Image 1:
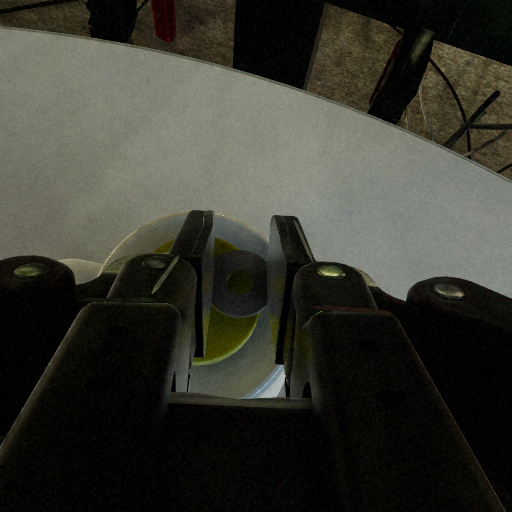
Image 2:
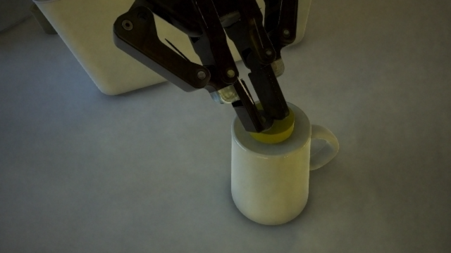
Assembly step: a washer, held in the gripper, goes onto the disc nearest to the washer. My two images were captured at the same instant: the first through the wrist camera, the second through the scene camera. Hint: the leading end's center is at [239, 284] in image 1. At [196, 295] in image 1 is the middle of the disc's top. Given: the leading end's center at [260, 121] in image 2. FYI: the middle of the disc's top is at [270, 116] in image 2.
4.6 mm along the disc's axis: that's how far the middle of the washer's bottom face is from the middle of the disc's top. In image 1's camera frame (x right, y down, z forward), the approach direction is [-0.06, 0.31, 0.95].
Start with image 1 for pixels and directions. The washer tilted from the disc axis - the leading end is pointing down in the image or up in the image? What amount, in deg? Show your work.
Leading end at [239, 284]
10 mm back along its center line: [240, 269]
If it were straight, that would be at [240, 274]
The difference has a component of 4.7 px up in the image
At about 3.82 px/mm, that's 4.7 / 3.82 = 1.2 mm
Its tail end leans asin(1.2 / 10) = 7° that way, so its leading end points down in the image
=> down, 7°
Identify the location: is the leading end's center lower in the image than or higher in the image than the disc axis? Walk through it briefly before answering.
Leading end at [239, 284], disc at [196, 295]
Gap along the axis ≈ 4.6 mm
Pushed straight on, it lands at [238, 288]
Its miss has a component of 7.1 px up in the image
Scale that way ≈ 3.49 px/mm
Offset = 7.1 / 3.49 = 2.0 mm
=> higher
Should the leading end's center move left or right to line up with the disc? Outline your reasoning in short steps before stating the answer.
Leading end at [239, 284], disc at [196, 295]
Gap along the axis ≈ 4.6 mm
Pushed straight on, it lands at [238, 288]
Its miss has a component of 41.8 px right
Scale that way ≈ 3.6 px/mm
Offset = 41.8 / 3.6 = 11.6 mm
=> left
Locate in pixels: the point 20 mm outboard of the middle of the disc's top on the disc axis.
[192, 275]
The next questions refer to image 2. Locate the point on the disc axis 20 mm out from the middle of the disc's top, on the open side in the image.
[270, 97]
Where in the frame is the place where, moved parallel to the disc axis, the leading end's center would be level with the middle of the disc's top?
[260, 125]
